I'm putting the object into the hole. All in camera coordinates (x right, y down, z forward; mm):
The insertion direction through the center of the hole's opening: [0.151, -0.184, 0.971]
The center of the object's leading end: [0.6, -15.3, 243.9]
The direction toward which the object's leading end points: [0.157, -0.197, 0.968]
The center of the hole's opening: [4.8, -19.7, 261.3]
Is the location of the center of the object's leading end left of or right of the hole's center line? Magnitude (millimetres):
1.5 mm left

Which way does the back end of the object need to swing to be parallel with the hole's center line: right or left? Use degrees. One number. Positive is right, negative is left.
0

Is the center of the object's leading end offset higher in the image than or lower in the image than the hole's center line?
Lower

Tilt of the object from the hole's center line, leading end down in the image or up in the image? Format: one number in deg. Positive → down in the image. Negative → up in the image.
-1
